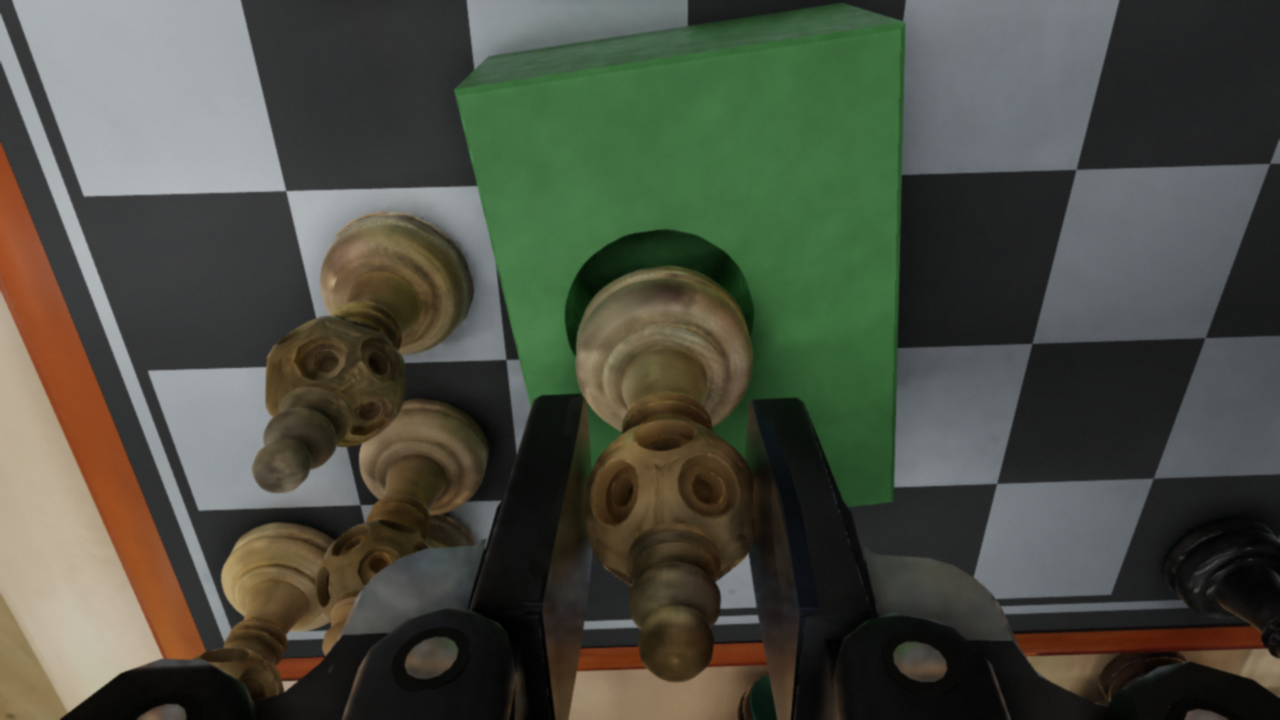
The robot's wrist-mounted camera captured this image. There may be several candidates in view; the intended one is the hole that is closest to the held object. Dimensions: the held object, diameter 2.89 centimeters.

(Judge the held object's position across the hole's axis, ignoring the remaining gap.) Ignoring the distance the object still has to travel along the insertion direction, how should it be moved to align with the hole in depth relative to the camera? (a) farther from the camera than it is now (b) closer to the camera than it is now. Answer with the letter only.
b
